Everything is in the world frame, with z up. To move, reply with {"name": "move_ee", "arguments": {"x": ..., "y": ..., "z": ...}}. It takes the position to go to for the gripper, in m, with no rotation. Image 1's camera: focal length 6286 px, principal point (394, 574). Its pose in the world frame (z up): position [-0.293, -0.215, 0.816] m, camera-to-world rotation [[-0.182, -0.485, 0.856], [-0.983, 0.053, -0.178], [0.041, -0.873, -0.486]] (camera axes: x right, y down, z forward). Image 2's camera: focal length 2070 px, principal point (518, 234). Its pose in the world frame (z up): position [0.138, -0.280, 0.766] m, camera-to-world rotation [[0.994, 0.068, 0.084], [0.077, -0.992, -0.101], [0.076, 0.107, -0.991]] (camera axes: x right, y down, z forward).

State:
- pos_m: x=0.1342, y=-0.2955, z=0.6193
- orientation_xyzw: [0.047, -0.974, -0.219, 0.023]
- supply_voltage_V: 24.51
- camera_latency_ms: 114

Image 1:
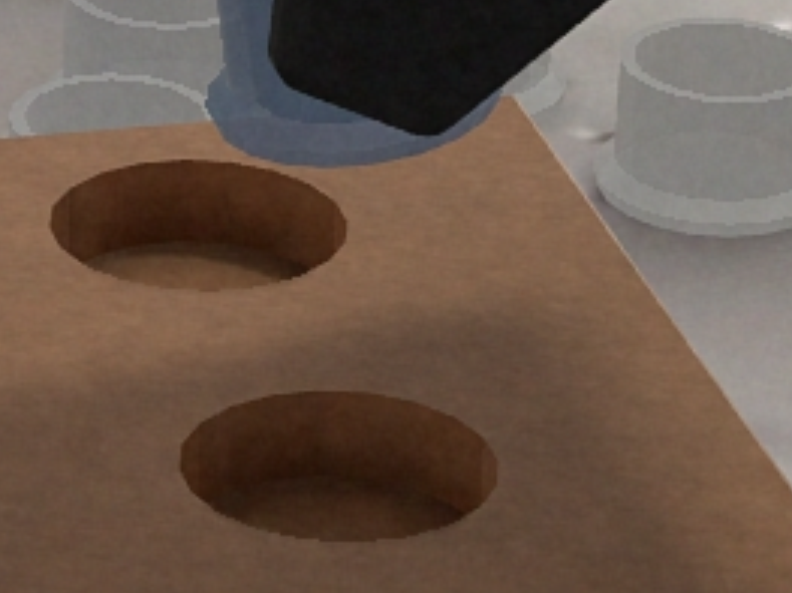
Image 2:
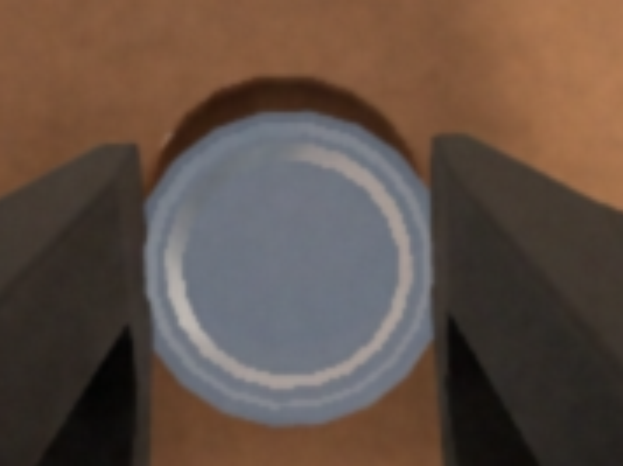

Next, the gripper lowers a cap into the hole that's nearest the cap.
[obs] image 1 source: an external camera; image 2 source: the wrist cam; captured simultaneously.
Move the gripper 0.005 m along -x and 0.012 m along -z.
{"name": "move_ee", "arguments": {"x": 0.1292, "y": -0.2955, "z": 0.6073}}
